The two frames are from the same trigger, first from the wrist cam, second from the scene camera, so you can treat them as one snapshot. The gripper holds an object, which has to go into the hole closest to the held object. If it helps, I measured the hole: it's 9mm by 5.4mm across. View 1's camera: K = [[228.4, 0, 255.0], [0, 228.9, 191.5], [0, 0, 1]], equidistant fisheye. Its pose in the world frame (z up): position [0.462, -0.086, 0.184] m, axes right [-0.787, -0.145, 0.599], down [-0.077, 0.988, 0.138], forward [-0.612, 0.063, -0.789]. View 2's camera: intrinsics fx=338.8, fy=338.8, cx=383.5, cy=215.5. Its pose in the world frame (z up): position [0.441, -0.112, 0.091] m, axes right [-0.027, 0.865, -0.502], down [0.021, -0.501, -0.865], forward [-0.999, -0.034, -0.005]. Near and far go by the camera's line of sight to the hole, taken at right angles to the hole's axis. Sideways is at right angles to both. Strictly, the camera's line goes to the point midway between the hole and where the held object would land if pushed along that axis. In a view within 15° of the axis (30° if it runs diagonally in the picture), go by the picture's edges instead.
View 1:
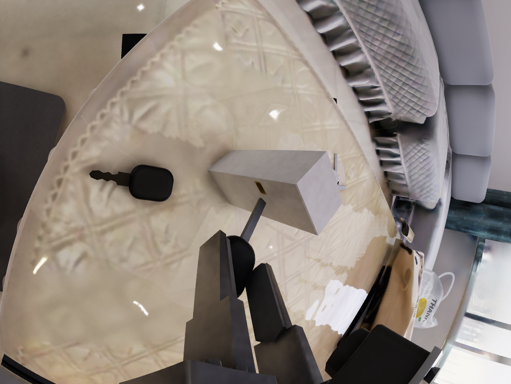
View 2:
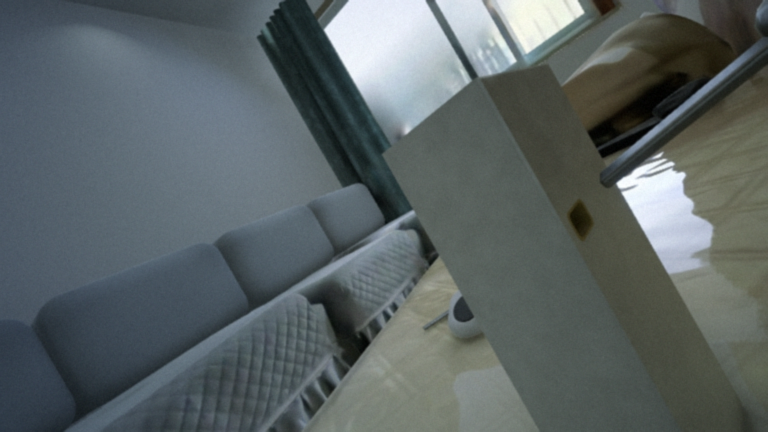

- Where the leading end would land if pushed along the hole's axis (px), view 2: (576, 192)

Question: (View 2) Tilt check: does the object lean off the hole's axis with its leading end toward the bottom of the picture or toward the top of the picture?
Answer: Down

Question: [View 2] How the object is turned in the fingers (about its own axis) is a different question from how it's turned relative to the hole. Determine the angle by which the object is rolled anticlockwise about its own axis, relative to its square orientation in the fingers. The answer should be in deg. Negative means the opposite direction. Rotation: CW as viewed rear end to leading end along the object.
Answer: -2
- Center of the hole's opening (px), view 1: (260, 187)
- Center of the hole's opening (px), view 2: (581, 219)
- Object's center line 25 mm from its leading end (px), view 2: (738, 71)

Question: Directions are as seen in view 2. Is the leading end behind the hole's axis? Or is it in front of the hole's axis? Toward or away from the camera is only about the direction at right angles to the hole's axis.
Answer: Behind
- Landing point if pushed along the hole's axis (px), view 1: (268, 195)
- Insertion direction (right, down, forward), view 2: [-0.58, 0.33, 0.75]
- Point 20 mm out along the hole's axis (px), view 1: (238, 208)
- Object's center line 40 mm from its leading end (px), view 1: (236, 255)
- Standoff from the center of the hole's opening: 5.3 mm
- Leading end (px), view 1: (262, 200)

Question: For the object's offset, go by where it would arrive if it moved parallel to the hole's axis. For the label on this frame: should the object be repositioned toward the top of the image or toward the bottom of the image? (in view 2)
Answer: Bottom

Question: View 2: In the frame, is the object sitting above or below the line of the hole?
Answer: Above
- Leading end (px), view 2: (602, 182)
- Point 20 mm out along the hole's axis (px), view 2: (706, 179)
